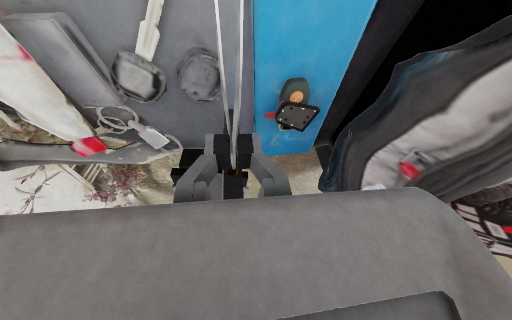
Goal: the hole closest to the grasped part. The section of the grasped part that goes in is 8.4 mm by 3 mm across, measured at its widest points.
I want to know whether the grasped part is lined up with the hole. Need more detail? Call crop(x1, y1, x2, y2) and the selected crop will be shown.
crop(180, 110, 280, 210)
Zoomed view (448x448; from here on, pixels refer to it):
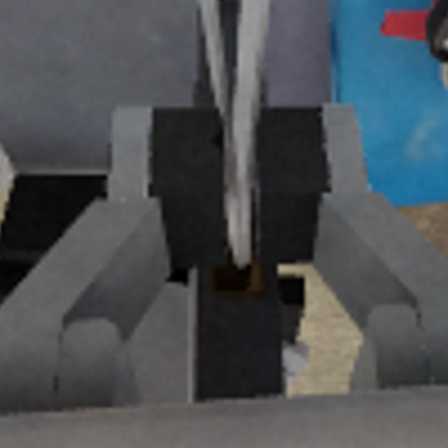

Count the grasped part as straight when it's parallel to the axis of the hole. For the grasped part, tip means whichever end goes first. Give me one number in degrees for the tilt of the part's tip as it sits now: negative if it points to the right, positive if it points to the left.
-5°

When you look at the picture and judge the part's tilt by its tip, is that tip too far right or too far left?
The tip is too far right.

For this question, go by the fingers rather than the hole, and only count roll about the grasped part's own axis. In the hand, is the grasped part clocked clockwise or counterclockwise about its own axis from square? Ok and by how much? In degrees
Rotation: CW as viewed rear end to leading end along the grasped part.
Unclear from this view: somewhere between 5° clockwise and 24° counterclockwise. A closer look or another angle would help.

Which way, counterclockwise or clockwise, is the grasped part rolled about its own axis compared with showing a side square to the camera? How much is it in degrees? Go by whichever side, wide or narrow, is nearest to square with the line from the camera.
Can't tell exactly from this view: somewhere between 4° clockwise and 25° counterclockwise. A closer look or another angle would help.

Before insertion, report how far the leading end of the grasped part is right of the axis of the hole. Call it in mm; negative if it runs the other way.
0.1

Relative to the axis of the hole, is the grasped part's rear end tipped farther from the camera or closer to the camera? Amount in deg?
5° closer

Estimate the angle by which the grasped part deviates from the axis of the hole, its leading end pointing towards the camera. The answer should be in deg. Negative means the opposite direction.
-5

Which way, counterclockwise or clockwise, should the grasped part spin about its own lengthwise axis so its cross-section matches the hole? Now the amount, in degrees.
Can't tell exactly from this view: probably between 34° clockwise and 5° clockwise. A closer look or another angle would help.

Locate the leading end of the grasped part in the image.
[238, 254]

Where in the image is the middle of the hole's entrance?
[237, 259]

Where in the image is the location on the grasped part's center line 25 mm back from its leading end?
[236, 174]

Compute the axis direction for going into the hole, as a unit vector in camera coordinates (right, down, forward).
[-0.20, 0.59, 0.78]

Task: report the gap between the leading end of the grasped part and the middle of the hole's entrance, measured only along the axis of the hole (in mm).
1.7

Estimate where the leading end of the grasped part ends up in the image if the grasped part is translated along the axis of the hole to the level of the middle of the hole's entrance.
[238, 259]

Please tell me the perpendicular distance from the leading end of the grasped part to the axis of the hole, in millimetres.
0.2
